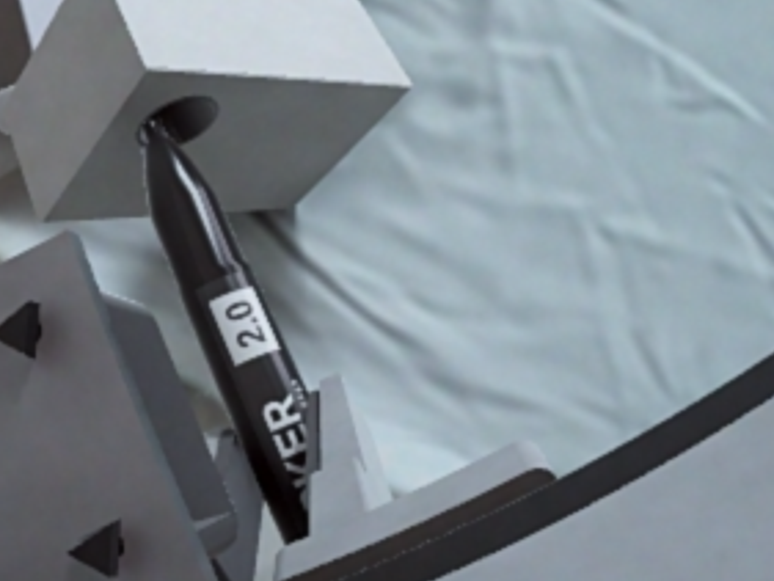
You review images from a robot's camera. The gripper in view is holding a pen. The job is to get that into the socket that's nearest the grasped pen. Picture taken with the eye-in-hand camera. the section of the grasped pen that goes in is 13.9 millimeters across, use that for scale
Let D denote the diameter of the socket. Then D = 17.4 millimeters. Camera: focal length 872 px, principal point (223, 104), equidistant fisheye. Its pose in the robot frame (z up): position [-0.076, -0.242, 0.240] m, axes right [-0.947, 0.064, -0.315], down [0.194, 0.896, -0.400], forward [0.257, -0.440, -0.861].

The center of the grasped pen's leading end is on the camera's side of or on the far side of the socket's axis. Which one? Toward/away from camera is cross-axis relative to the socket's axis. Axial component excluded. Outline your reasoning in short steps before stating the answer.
Leading end at (146, 119), socket at (177, 123)
Gap along the axis ≈ 3.0 mm
Pushed straight in, it lands at (142, 107)
Its miss has a component of 29.0 px towards the camera
Scale that way ≈ 2.41 px/mm
Offset = 29.0 / 2.41 = 12.0 mm
Answer: camera's side
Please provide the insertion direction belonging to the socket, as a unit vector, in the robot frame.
[0.34, -0.94, 0.00]
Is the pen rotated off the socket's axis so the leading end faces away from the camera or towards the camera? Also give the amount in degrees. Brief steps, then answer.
If it were straight, the pen would be seen about 59° from end-on
It's seen about 62° from end-on
Its rear end leans 62 - 59 = 3° away from the camera, so its leading end points towards the camera
Answer: 3° towards
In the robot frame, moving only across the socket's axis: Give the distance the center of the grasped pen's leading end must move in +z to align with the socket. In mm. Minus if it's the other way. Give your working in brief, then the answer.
Move right ≈ 5.7 mm, along [-0.92, -0.33, -0.19]
Move away from the camera ≈ 12.0 mm, along [0.18, 0.06, -0.98]
z: 5.7 × -0.19 + 12.0 × -0.98 = -12.8 mm
Answer: -12.8
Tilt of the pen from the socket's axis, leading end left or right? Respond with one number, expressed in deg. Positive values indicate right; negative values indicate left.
1
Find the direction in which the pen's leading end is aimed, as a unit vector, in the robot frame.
[0.32, -0.95, 0.06]
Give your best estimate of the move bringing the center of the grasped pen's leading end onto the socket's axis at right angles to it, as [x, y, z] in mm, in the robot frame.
[-3.1, -1.1, -12.9]
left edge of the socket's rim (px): (141, 139)
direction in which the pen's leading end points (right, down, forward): [-0.38, -0.81, 0.45]
